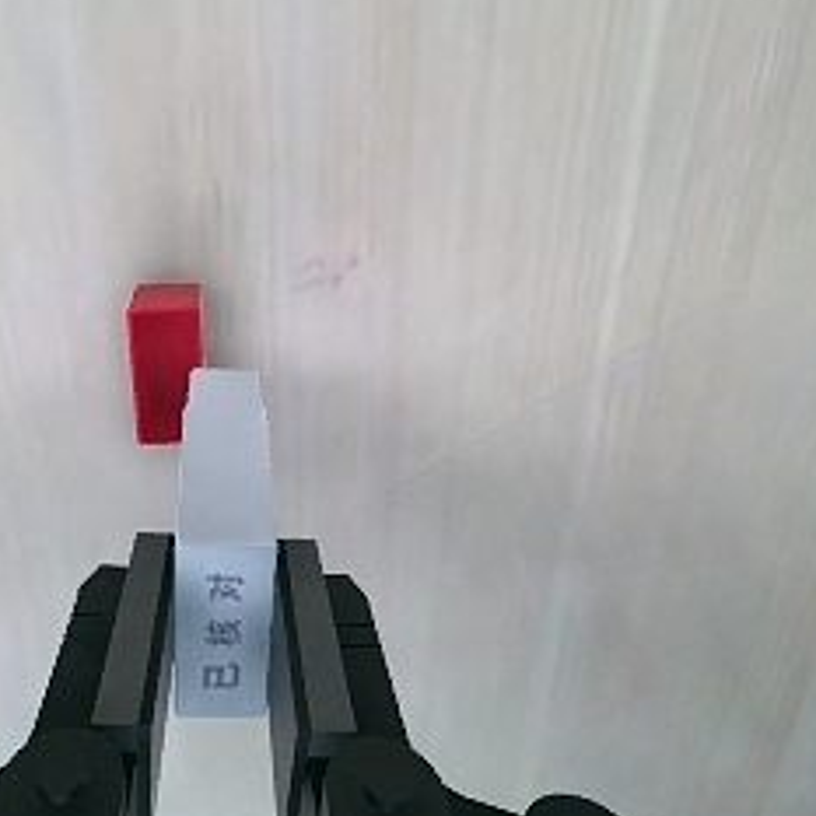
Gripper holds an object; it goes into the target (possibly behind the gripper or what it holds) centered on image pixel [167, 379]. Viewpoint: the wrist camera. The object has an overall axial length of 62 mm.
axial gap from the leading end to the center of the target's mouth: 15 mm
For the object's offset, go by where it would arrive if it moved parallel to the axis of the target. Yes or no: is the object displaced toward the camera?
No
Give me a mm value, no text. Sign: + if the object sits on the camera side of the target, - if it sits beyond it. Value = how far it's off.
-7
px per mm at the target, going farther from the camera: 3.7
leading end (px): [222, 437]
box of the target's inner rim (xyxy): [130, 310, 202, 442]
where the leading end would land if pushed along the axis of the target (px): [221, 408]
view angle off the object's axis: 29°
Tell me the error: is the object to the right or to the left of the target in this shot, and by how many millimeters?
To the right, 14 millimeters
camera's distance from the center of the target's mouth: 17.1 cm
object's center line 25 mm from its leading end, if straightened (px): [223, 497]
